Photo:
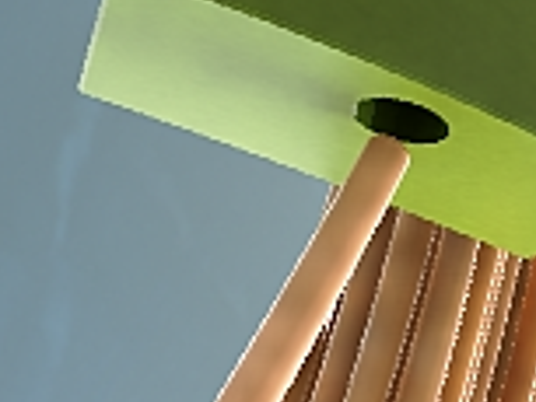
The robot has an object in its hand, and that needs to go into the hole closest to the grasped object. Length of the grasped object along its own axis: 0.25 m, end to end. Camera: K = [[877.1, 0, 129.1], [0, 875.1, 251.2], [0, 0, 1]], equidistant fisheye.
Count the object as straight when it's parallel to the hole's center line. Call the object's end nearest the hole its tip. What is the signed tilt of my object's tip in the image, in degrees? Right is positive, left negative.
14°
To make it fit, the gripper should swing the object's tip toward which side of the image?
Left
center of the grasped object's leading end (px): (392, 143)
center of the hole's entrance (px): (400, 121)
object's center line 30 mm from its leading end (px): (258, 382)
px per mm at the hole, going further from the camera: 3.7
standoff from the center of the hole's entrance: 2.7 mm
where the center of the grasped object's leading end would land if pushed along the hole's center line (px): (397, 121)
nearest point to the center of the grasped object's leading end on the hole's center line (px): (395, 143)
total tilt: 14°
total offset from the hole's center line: 0.4 mm
